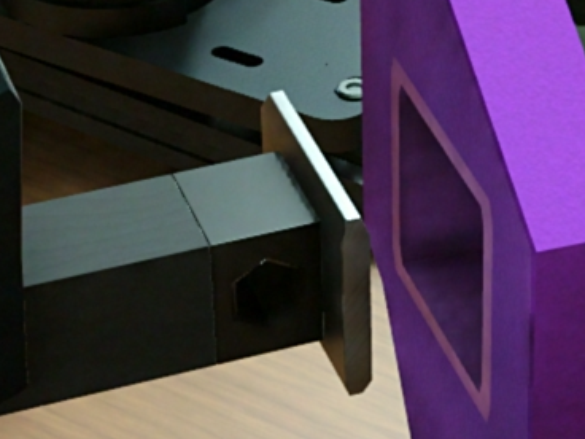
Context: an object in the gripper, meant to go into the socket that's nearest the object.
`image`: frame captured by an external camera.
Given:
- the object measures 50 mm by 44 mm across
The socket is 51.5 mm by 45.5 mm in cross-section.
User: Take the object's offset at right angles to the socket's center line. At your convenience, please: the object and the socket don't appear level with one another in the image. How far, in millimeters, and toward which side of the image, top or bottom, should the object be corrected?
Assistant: Toward the bottom, 3.9 mm

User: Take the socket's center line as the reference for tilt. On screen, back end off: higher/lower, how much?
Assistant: Lower, 2°

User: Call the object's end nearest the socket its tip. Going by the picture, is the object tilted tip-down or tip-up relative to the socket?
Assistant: tip-up
